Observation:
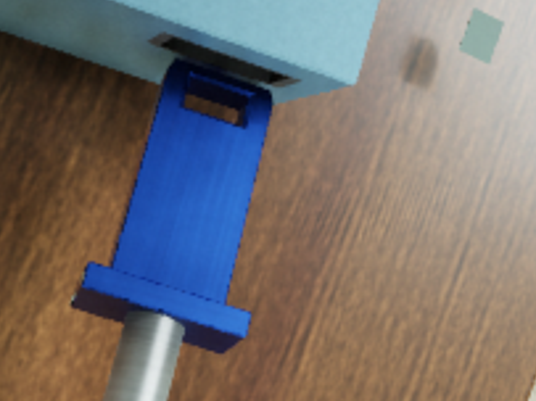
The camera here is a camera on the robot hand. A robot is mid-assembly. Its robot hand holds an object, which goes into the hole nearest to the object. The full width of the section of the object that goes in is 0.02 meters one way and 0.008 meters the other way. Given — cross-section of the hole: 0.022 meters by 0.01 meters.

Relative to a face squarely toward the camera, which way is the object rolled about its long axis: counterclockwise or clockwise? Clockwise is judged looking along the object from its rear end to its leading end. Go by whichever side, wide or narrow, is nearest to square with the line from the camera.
Clockwise
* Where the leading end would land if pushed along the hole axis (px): (222, 69)
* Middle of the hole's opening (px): (223, 61)
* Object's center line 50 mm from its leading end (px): (151, 338)
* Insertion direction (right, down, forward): [0.28, -0.96, 0.06]

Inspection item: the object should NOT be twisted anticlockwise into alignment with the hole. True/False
True

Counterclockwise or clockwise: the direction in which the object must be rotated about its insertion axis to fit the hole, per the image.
clockwise
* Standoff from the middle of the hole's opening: 2.2 mm

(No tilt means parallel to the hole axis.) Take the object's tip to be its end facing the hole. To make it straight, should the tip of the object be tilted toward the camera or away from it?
The tip should be tilted 18° toward the camera.
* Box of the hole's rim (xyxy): [158, 36, 290, 83]

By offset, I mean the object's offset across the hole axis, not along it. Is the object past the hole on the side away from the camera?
Yes

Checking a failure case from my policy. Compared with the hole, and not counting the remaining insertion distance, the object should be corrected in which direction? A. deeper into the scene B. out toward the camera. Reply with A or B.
B
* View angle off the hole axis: 78°
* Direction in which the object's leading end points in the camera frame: [0.25, -0.89, 0.37]
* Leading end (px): (219, 80)
